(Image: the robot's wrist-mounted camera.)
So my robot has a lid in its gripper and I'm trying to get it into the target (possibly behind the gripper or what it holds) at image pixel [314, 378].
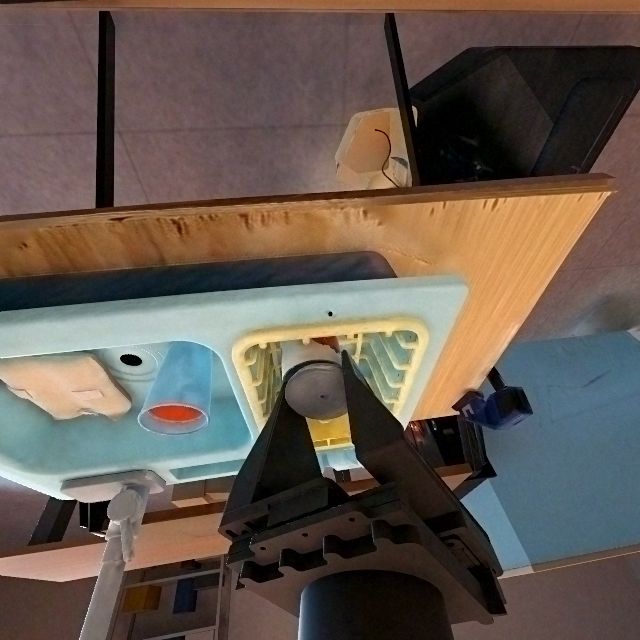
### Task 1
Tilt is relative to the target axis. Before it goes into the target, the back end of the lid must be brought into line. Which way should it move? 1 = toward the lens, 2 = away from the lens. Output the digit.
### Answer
2

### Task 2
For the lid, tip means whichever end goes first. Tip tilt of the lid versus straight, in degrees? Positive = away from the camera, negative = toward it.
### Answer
+13.0°

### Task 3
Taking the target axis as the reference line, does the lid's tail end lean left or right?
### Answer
left

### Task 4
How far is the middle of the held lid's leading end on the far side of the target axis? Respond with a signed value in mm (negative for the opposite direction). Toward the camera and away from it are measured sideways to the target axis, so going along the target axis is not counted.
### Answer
-10.6

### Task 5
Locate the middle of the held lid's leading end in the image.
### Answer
x=322, y=387

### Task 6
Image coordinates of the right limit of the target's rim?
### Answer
x=344, y=373

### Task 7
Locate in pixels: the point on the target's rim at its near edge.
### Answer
x=311, y=360

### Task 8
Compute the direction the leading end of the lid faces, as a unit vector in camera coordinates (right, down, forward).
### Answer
[0.00, -0.53, 0.85]

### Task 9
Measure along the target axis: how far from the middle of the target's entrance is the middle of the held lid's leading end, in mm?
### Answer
14.5 mm

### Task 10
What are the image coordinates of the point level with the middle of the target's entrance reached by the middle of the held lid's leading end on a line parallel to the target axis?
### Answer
x=319, y=368

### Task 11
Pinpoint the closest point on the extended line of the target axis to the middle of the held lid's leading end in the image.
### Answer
x=317, y=396
